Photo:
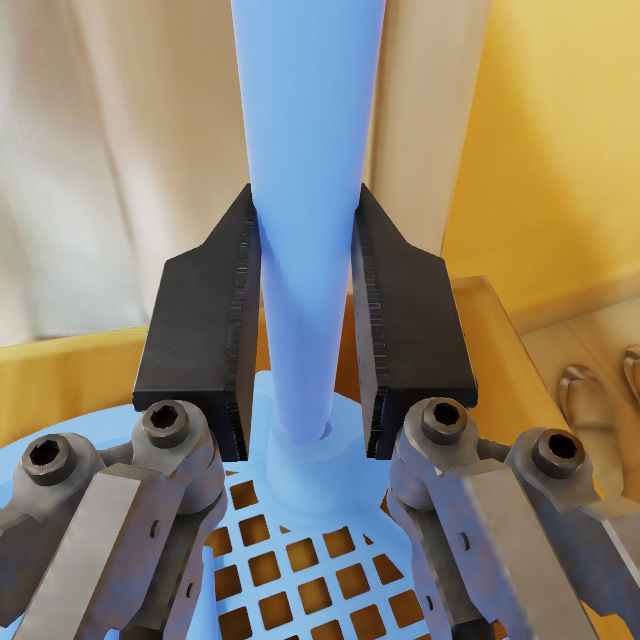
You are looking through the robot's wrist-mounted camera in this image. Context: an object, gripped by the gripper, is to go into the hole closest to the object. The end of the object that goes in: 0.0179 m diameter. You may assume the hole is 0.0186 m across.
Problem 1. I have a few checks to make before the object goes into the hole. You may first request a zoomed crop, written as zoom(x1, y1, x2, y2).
zoom(150, 300, 440, 590)
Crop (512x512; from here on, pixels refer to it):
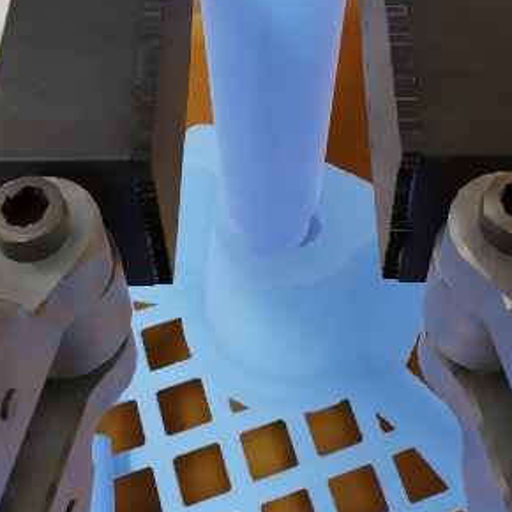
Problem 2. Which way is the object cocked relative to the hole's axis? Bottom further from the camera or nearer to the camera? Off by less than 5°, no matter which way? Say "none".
Further
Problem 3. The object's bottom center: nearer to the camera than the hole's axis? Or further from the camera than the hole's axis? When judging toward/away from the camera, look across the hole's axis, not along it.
Nearer
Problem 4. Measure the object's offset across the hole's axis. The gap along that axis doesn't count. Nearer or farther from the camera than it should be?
nearer
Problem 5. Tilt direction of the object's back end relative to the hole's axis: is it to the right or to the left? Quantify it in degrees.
1° right
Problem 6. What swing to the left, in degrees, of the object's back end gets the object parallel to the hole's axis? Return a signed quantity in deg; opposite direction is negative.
+1
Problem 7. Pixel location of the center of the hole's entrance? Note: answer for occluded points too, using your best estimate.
(288, 215)
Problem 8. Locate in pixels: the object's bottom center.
(270, 221)
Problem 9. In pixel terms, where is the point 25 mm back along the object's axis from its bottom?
(271, 181)
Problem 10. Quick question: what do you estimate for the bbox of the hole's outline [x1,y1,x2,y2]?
[252, 183, 324, 248]
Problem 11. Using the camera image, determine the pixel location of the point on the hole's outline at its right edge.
(324, 214)
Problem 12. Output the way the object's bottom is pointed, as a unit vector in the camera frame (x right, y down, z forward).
[-0.03, 0.51, 0.86]
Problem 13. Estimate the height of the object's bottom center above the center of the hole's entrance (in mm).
21.5
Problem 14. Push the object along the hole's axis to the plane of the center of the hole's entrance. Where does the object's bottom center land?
(272, 260)
